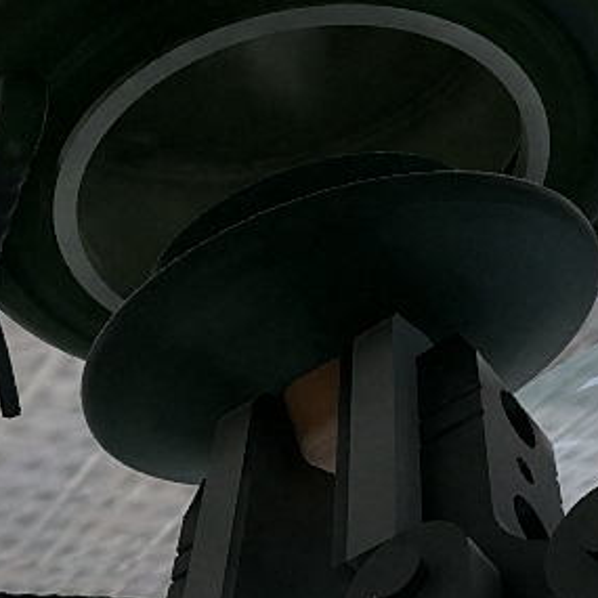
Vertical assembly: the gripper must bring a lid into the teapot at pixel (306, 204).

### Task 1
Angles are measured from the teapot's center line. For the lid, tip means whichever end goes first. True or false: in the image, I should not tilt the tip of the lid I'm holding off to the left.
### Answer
True

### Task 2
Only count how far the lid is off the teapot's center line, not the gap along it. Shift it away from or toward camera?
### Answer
Toward

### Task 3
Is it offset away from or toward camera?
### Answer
Away

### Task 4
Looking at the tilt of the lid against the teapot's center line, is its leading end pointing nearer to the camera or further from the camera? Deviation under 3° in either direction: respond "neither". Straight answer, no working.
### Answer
Nearer

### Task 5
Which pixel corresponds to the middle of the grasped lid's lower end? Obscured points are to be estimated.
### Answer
(318, 267)

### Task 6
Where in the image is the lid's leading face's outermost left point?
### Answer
(149, 321)

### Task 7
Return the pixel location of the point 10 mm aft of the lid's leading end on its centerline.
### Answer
(342, 337)

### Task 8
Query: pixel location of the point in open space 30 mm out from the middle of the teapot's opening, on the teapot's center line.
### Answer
(357, 415)

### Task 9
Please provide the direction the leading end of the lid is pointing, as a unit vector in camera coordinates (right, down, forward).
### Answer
[-0.28, -0.86, 0.42]

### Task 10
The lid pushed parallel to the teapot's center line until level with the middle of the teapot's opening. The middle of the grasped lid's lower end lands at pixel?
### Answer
(308, 226)
